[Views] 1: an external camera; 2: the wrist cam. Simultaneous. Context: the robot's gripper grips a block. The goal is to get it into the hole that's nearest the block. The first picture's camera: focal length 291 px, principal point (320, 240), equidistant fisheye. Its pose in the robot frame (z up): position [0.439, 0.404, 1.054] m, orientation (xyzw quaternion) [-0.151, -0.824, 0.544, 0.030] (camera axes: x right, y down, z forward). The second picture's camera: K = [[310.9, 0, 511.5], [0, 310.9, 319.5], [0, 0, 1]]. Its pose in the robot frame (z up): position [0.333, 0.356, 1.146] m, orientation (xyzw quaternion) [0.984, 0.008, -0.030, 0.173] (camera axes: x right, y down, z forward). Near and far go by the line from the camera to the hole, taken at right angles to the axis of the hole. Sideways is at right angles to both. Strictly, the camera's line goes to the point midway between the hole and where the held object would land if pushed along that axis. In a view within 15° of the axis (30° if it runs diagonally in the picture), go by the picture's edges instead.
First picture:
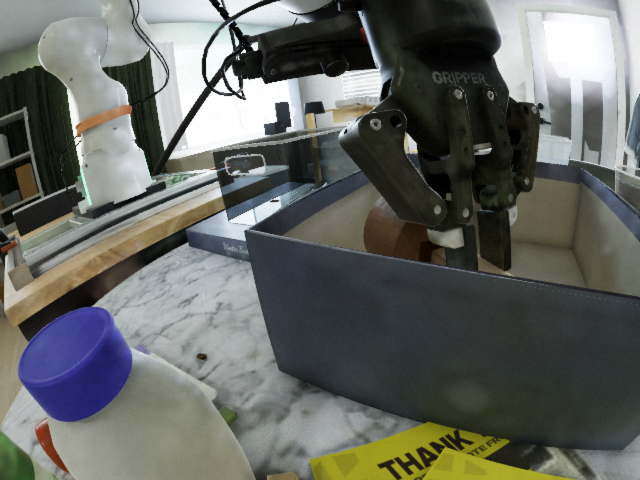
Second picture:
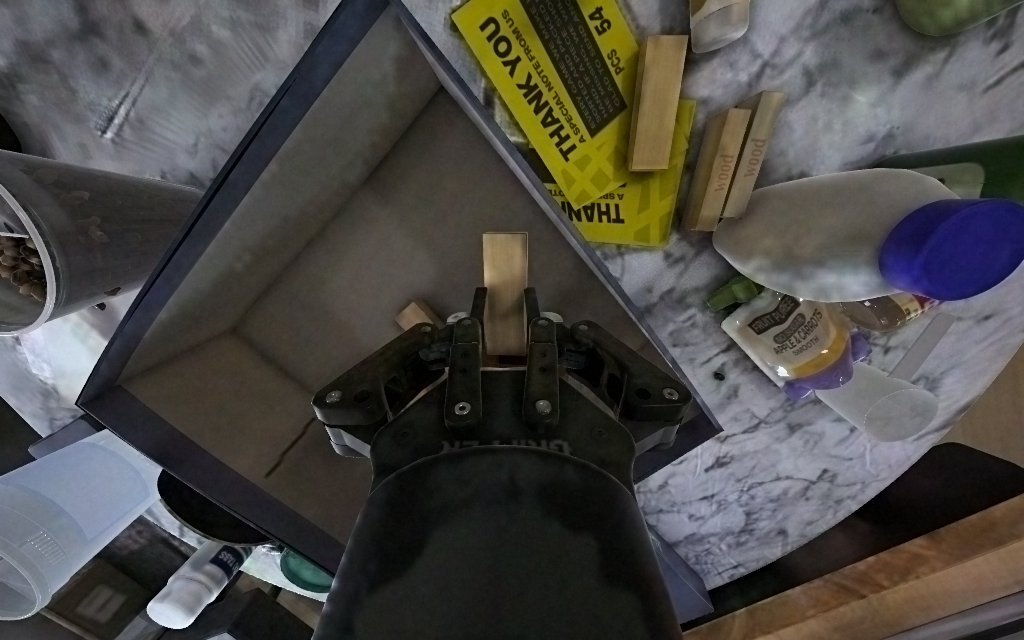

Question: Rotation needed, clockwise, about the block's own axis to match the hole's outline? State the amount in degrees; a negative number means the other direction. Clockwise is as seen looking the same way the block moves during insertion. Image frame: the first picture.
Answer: 3

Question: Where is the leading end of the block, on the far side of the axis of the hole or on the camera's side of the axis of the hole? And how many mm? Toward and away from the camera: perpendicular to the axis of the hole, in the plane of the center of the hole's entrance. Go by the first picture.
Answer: 8 mm to the far side

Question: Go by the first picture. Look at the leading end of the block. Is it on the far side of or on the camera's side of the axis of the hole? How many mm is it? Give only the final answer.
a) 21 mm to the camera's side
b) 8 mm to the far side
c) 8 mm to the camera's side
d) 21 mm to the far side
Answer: b
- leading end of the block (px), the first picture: (445, 255)
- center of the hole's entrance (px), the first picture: (435, 250)
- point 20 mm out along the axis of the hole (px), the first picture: (453, 262)
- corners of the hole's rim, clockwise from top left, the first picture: (420, 242), (451, 236), (448, 257), (418, 264)
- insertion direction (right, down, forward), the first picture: [-0.28, -0.36, 0.89]
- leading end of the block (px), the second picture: (507, 350)
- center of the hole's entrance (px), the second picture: (516, 358)
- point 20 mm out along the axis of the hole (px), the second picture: (516, 330)
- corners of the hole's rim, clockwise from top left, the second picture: (498, 352), (537, 354), (536, 366), (494, 363)
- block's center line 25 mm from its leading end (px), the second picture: (506, 315)
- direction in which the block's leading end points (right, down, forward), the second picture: [0.01, 0.94, 0.33]
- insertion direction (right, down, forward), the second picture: [0.00, 0.94, 0.34]
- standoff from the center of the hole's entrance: 3 mm
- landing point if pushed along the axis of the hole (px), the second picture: (507, 355)
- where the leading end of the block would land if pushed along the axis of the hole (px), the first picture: (442, 253)
